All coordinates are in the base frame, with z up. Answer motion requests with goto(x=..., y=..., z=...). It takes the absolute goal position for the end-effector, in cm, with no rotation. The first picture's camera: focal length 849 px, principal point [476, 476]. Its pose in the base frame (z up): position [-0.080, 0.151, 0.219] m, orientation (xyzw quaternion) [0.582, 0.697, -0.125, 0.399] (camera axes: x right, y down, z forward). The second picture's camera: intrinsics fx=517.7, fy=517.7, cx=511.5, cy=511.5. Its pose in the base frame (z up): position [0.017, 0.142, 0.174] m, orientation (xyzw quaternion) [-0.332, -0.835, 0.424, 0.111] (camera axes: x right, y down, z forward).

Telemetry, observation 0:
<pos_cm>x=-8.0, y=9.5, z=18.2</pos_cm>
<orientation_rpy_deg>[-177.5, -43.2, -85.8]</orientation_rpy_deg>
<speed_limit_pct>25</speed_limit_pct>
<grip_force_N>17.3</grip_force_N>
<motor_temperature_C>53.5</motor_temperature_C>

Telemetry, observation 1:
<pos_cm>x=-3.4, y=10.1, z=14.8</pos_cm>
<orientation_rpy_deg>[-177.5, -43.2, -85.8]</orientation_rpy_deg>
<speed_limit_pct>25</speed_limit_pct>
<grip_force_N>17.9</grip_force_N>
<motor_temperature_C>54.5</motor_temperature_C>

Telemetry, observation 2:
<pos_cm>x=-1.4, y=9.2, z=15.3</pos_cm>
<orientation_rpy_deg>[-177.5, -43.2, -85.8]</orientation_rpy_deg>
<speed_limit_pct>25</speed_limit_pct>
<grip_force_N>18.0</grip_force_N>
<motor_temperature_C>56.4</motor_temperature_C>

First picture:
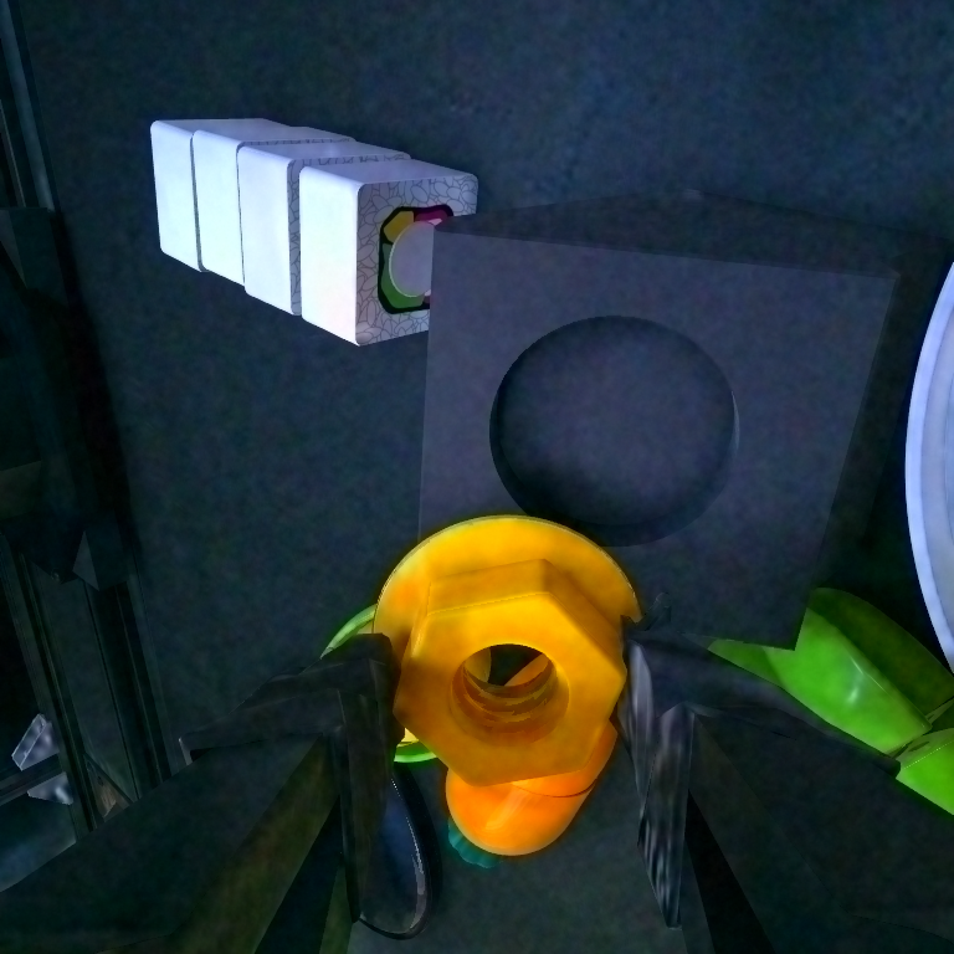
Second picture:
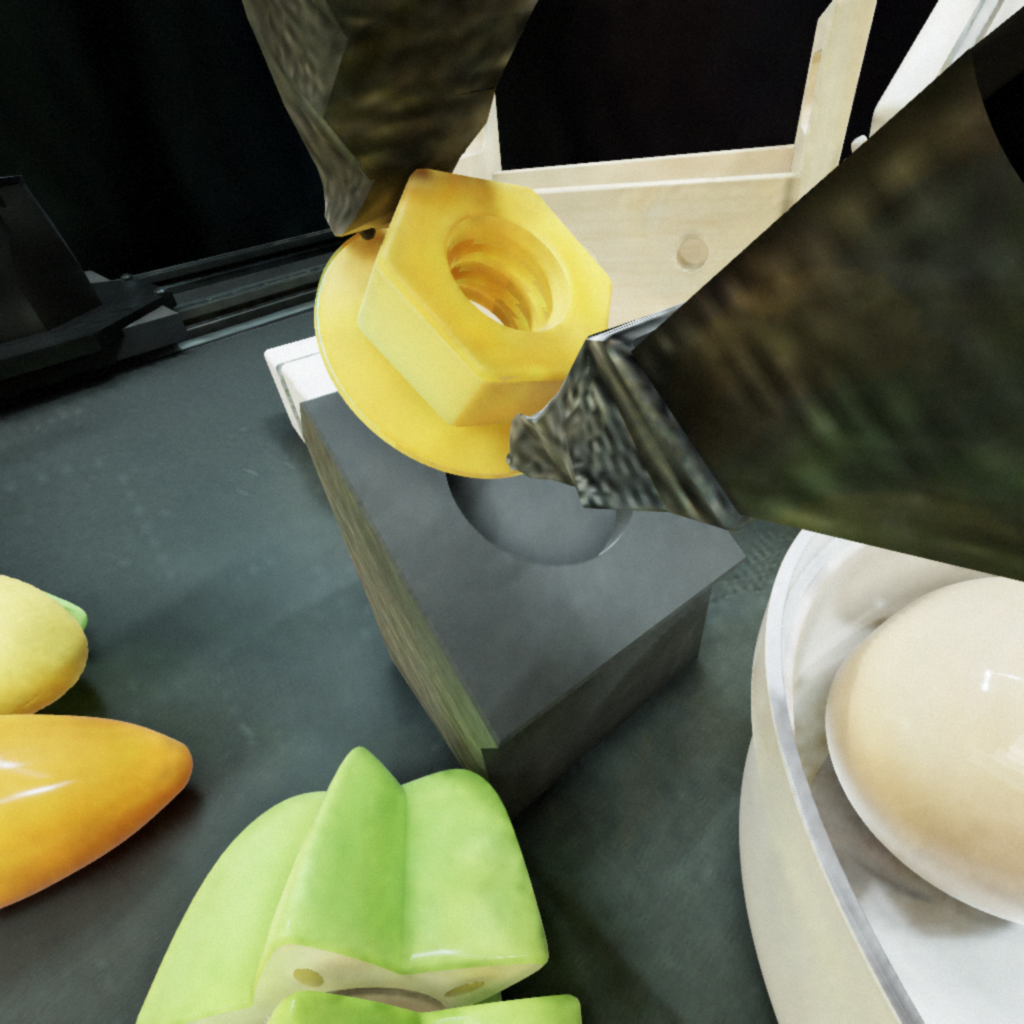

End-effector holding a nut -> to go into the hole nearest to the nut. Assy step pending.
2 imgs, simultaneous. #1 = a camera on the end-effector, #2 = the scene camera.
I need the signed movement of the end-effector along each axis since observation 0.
x=6.6, y=-0.3, z=-2.9

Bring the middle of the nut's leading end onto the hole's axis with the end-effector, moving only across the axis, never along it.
goto(x=-3.1, y=10.1, z=14.7)

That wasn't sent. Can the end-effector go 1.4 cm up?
goto(x=-1.4, y=9.2, z=16.7)
